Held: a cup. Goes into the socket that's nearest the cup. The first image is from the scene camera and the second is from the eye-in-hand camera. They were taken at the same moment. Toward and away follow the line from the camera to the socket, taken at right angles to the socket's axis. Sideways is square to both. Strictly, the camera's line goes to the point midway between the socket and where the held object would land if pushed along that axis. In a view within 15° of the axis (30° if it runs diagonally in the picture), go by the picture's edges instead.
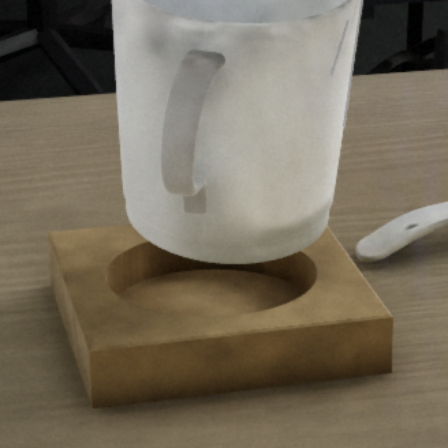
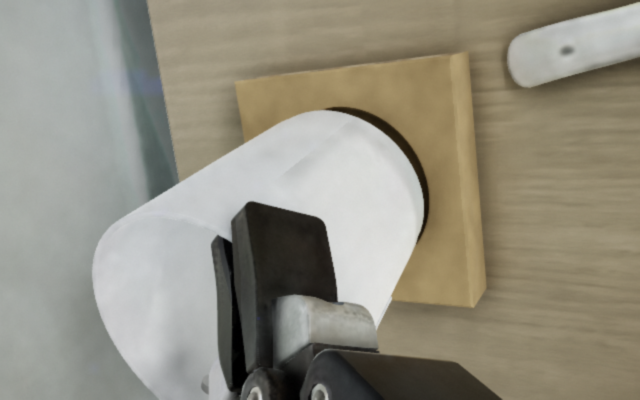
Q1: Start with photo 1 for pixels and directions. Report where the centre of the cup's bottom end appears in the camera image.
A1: (227, 209)

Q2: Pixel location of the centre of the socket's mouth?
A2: (211, 272)

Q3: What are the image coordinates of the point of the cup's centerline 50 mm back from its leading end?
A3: (233, 69)

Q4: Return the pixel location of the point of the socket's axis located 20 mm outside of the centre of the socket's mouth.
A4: (210, 214)

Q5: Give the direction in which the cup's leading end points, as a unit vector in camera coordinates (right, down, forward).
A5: [-0.07, 0.81, 0.58]

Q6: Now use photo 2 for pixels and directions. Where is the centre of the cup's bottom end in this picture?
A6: (338, 194)

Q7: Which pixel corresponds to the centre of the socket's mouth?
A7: (347, 191)

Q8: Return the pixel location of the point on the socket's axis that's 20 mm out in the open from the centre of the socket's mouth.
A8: (323, 205)

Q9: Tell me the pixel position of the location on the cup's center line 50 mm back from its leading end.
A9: (269, 267)

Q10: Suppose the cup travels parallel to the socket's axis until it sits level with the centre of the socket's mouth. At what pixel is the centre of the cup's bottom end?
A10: (360, 180)

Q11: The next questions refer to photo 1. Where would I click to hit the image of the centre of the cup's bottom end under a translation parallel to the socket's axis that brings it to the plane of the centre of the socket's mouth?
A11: (228, 265)

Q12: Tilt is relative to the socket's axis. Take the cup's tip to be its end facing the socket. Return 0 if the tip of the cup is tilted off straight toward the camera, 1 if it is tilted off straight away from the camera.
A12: 1

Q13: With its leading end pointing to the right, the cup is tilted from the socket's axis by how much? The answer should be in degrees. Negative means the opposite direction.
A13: -3

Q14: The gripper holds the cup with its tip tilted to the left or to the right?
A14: The tip is tilted to the left.

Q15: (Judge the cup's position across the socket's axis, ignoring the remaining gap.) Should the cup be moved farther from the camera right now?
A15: No
